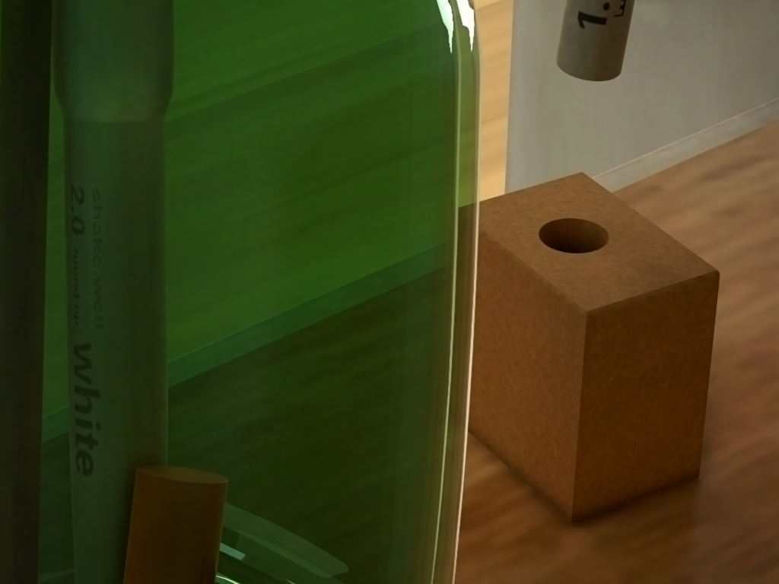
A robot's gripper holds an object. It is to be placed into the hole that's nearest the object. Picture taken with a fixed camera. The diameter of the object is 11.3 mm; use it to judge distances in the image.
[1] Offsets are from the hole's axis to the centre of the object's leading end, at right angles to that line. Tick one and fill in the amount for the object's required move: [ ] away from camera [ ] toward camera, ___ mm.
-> Toward camera, 5.1 mm

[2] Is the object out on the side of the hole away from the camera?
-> Yes

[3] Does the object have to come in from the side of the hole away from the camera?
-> Yes

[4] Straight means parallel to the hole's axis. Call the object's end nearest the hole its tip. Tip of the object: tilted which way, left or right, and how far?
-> 6° to the left

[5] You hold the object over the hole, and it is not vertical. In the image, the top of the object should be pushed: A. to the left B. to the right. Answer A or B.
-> A
